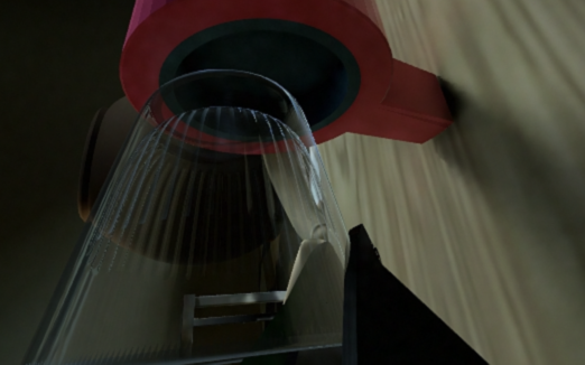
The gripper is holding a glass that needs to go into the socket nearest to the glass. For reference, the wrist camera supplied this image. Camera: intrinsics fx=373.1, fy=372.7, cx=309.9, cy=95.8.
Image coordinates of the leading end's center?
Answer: (225, 113)

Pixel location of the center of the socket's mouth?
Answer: (263, 93)

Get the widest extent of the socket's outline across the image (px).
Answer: 175

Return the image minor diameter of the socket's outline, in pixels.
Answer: 106

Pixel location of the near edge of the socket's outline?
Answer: (268, 30)

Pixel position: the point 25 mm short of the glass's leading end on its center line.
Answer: (223, 174)

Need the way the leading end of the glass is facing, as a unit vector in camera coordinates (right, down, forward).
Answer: [-0.10, -0.81, 0.57]

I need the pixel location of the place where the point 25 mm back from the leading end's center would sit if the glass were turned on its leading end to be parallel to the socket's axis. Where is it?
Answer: (223, 173)

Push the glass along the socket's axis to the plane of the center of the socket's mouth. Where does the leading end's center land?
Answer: (226, 100)

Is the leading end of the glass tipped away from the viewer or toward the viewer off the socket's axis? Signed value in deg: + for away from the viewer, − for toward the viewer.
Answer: -1.4

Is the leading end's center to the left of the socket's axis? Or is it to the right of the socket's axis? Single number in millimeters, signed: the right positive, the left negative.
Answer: -14.3

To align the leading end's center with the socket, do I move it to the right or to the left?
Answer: right

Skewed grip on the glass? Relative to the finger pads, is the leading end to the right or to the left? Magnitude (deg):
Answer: 9.1° right

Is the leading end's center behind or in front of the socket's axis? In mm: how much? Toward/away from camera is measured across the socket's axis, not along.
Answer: 4.9 mm behind

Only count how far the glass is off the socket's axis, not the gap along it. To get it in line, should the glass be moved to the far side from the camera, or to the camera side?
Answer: To the camera side, 4.9 mm.

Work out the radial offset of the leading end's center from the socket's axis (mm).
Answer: 15.2
